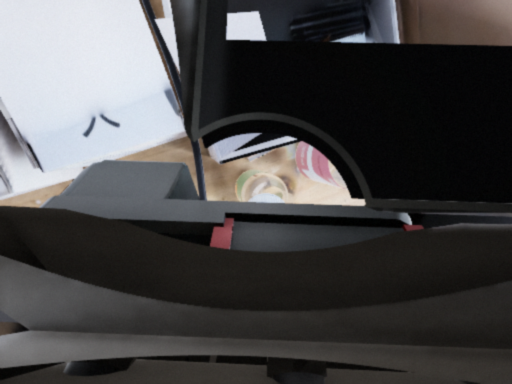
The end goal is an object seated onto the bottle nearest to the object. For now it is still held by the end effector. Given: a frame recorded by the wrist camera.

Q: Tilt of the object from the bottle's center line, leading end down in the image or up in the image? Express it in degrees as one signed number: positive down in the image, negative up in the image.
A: -2

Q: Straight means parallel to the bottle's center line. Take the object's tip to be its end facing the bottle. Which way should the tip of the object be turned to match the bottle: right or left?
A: Left

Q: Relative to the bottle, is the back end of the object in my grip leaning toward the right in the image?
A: No

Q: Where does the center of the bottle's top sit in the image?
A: (280, 205)

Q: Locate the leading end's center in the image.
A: (265, 216)

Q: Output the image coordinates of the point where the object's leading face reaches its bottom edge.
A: (265, 238)

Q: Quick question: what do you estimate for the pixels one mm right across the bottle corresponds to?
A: 1.2

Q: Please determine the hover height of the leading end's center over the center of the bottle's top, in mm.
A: 30.0 mm

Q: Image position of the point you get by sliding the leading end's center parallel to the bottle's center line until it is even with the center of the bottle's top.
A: (254, 205)

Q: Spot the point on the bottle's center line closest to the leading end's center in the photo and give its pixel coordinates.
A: (295, 215)

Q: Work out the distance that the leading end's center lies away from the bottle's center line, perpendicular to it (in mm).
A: 21.9 mm
